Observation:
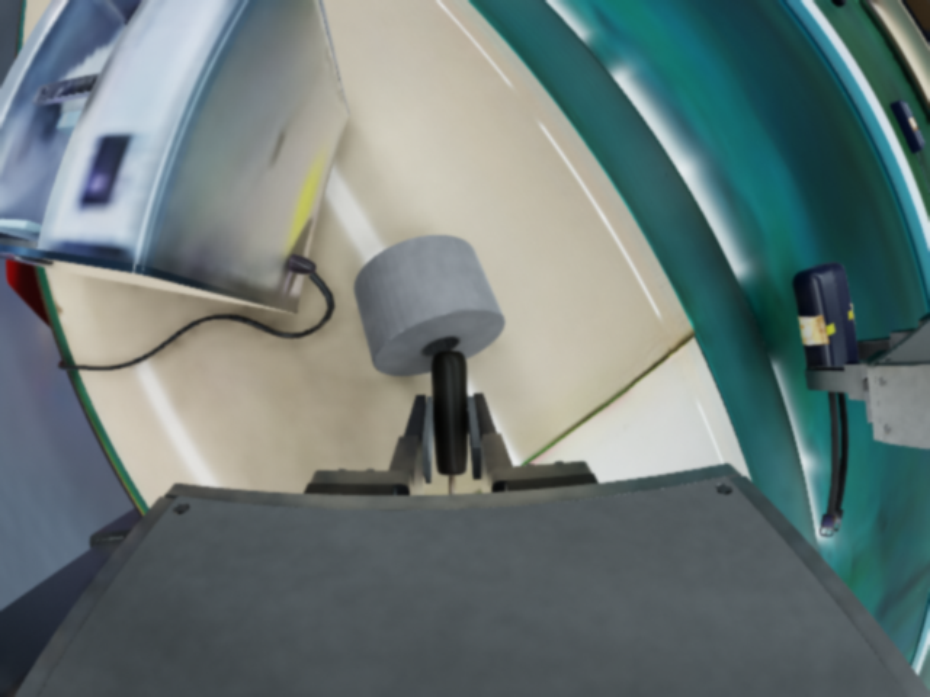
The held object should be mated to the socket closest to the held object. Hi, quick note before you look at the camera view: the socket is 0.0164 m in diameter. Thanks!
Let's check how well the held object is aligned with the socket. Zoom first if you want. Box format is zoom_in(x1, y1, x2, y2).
zoom_in(340, 300, 510, 470)
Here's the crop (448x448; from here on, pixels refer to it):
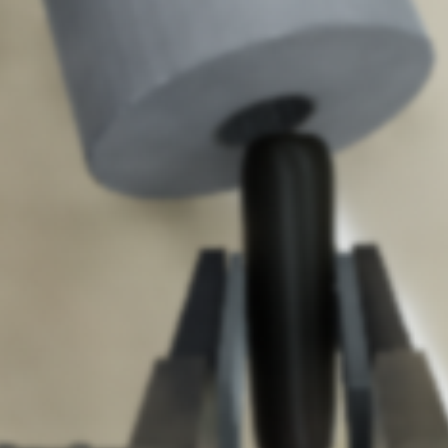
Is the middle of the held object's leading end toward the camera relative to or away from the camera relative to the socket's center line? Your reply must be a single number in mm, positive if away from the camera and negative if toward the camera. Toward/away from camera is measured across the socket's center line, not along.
+2.5
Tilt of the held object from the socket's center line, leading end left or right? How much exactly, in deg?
18° right
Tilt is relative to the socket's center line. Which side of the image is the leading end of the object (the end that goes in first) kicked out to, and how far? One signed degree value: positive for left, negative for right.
-18°
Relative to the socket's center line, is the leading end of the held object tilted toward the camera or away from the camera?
toward
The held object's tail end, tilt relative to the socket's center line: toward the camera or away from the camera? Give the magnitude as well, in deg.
12° away
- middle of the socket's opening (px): (265, 121)
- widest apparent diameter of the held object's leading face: 81 px
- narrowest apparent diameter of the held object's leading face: 12 px
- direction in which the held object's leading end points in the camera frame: [-0.03, -0.99, 0.16]
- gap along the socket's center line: 2.7 mm
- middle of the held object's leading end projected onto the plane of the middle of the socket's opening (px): (281, 121)
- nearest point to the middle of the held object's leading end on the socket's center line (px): (270, 135)
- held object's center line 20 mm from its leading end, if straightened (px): (326, 245)
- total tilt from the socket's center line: 22°
